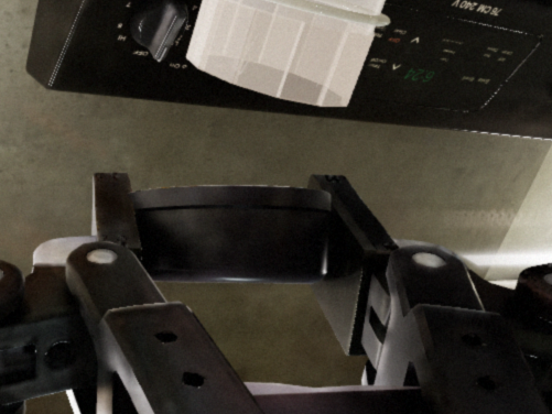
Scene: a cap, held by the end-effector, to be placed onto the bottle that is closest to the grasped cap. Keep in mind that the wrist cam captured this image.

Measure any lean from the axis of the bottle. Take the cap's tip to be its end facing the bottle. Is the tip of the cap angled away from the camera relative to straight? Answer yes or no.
yes
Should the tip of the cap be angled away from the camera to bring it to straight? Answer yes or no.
no
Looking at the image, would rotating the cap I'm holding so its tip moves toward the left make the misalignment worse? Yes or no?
Yes
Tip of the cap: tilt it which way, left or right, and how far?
18° to the right
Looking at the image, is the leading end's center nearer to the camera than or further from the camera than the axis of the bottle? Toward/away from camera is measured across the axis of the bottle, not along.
Nearer
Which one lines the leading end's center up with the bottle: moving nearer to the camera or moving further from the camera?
Further
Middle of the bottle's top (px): (267, 78)
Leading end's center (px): (224, 194)
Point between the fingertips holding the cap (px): (212, 214)
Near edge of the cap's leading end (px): (211, 184)
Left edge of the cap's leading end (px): (124, 195)
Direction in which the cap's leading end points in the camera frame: [0.01, -1.00, 0.04]
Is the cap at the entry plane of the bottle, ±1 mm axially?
No
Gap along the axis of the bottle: 21.9 mm
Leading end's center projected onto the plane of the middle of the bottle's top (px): (259, 92)
